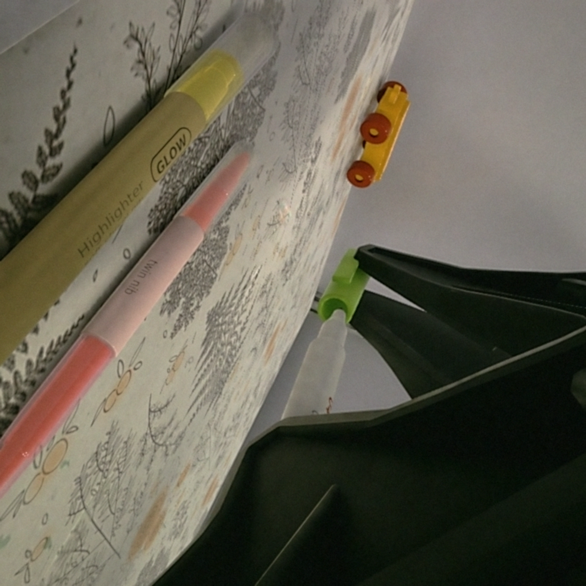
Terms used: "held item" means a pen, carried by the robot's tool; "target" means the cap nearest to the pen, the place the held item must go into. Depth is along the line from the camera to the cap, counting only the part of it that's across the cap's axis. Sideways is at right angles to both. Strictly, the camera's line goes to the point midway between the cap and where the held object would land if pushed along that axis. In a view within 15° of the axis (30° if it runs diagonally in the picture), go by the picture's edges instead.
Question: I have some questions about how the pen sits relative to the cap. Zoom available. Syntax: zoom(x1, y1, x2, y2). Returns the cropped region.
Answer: zoom(300, 250, 410, 360)
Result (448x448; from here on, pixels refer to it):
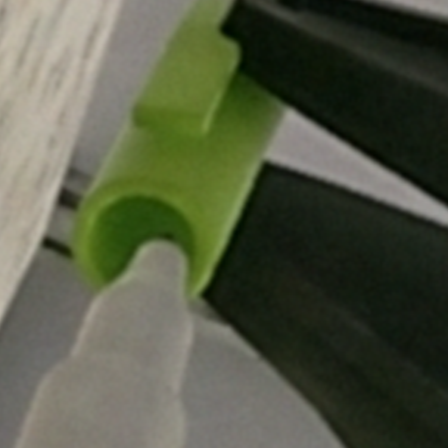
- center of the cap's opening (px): [142, 246]
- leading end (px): [170, 236]
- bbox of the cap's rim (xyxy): [88, 194, 196, 296]
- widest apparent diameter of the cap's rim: 110 px
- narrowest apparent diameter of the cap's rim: 99 px
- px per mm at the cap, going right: 13.2
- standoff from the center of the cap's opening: 3 mm
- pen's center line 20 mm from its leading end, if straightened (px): [114, 350]
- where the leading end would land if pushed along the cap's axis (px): [177, 221]

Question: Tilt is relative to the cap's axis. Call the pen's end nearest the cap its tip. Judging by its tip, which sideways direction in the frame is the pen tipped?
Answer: Left

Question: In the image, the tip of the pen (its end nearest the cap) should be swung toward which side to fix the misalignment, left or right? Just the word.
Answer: right

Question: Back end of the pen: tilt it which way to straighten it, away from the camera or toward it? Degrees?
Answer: Toward the camera, 7°

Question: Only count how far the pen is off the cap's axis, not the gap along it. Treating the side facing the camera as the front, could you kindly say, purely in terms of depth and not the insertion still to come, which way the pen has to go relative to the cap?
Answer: Toward the back

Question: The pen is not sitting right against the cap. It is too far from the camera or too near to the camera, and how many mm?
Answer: Too near to the camera, by 3 mm.

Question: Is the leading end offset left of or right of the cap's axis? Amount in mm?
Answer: right, 2 mm
